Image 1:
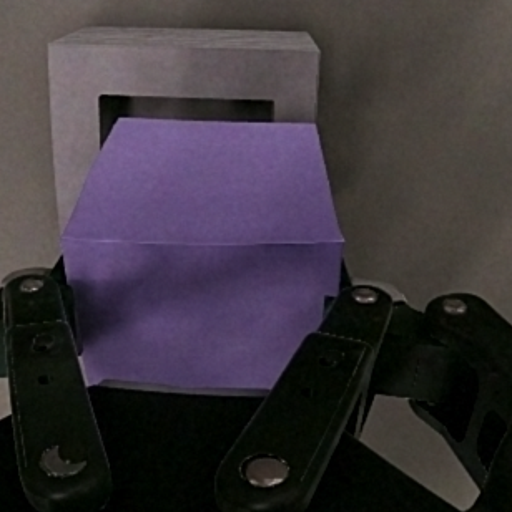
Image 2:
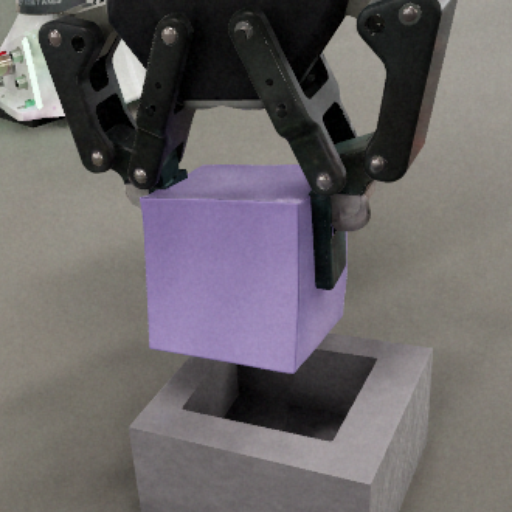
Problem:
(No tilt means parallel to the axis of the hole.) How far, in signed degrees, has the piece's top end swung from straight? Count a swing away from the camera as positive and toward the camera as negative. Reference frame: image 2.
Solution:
+7°
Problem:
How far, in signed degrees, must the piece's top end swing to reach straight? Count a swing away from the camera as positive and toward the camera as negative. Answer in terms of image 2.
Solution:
-7°
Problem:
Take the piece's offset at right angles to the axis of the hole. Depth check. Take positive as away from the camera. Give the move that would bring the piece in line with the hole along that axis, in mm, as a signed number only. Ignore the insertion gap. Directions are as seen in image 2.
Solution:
-3.9
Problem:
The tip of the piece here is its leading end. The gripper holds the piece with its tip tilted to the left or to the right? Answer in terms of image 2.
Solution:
The tip is tilted to the left.
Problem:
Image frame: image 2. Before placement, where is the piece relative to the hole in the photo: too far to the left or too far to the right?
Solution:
It's too far to the left.
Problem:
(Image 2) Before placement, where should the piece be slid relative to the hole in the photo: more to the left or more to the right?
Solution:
It should be slid more to the right.
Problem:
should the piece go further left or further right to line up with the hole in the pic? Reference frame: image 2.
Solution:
further right
